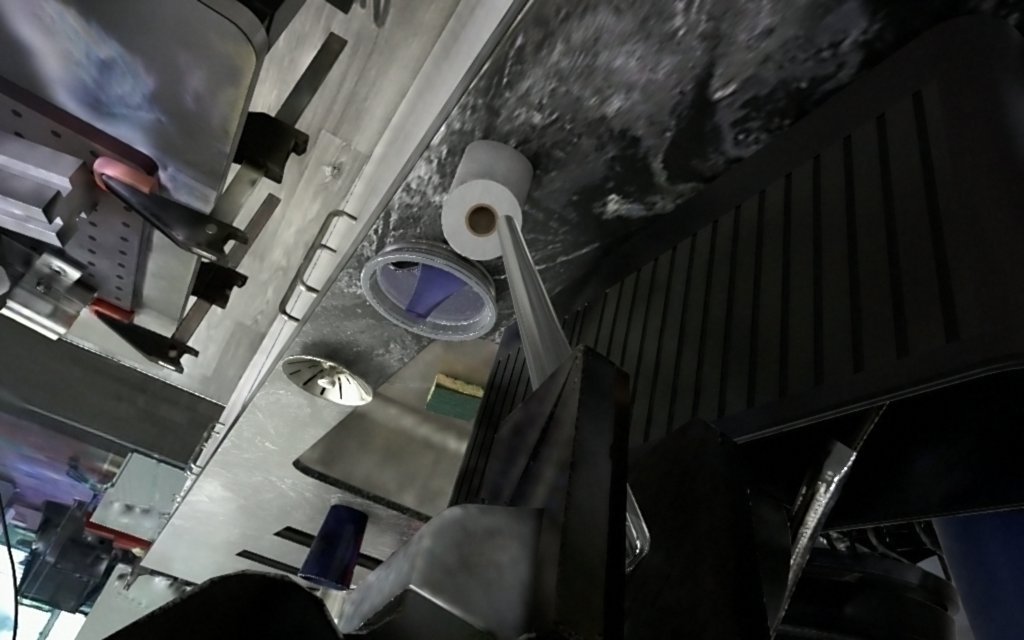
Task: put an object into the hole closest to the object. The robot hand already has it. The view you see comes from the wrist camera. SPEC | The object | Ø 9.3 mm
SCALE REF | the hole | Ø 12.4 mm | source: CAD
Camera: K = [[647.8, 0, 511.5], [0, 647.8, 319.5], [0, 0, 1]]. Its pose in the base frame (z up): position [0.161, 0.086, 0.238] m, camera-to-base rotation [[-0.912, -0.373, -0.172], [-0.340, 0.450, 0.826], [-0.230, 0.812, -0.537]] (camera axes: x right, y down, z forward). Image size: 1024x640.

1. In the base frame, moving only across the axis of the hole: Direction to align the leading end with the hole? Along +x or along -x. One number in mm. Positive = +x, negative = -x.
+9.9
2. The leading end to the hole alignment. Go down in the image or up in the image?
up
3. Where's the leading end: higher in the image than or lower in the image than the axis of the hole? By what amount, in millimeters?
lower, 1.1 mm
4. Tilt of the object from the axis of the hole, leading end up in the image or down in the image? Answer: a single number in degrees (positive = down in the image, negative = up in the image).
-1.8
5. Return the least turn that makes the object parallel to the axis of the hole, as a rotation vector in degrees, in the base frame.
[2, 0, 0]
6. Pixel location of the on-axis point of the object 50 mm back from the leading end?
x=514, y=249
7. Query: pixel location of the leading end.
x=506, y=225
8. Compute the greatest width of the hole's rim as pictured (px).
28 px
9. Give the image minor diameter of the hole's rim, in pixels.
28 px
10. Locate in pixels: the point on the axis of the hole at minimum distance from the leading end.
x=482, y=223
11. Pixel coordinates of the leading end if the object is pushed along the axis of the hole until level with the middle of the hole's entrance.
x=505, y=222
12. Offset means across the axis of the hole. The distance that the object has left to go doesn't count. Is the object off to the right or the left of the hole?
It's off to the right.
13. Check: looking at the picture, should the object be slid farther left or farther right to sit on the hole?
Farther left
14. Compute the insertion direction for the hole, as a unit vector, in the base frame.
[0.00, 0.69, -0.73]
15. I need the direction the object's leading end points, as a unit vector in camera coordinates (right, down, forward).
[-0.06, -0.31, 0.95]
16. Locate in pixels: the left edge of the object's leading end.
x=495, y=225
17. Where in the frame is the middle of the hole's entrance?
x=482, y=220
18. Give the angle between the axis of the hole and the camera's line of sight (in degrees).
7.6 degrees
